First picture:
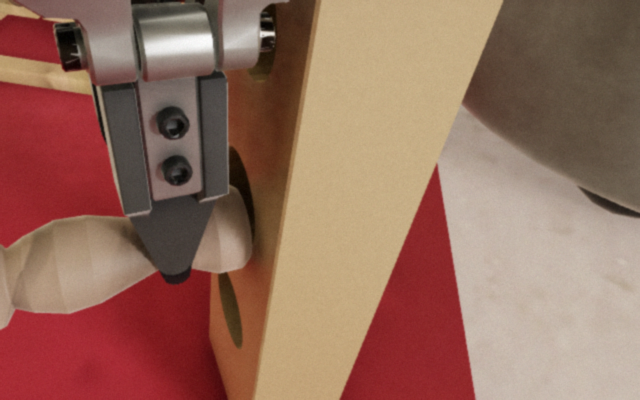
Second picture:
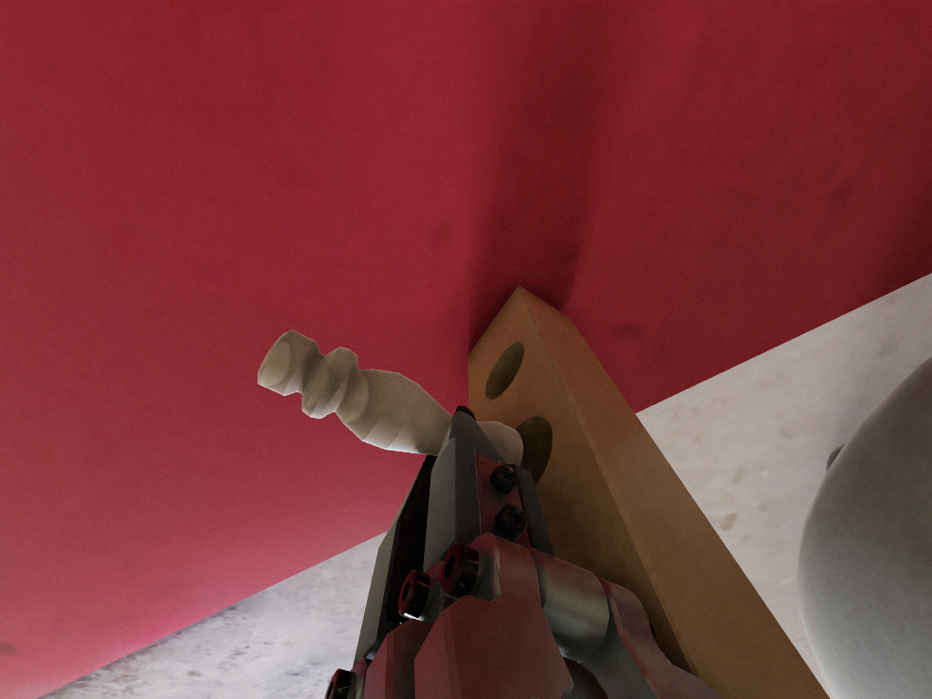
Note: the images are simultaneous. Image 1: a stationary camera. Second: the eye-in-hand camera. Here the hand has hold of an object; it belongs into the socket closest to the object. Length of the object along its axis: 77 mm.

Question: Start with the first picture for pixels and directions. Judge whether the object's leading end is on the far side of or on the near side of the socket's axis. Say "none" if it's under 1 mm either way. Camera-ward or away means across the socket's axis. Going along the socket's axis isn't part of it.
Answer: Near side
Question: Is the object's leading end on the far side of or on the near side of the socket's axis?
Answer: Near side
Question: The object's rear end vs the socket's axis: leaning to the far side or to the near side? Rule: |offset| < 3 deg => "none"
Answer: none
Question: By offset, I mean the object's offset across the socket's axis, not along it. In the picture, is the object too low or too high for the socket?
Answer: It's too low in the picture.
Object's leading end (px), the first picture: [241, 223]
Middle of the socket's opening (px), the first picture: [238, 196]
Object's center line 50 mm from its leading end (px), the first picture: [31, 262]
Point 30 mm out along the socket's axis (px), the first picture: [121, 216]
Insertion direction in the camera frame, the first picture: [0.91, -0.16, 0.38]
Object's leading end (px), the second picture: [504, 464]
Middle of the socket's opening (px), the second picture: [521, 457]
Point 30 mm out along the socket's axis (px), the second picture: [437, 416]
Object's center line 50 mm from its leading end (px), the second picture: [363, 393]
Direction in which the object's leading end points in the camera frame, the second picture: [0.84, 0.49, 0.25]
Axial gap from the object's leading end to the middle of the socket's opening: 1 mm
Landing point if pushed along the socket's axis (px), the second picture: [506, 466]
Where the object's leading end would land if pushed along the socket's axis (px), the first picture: [245, 222]
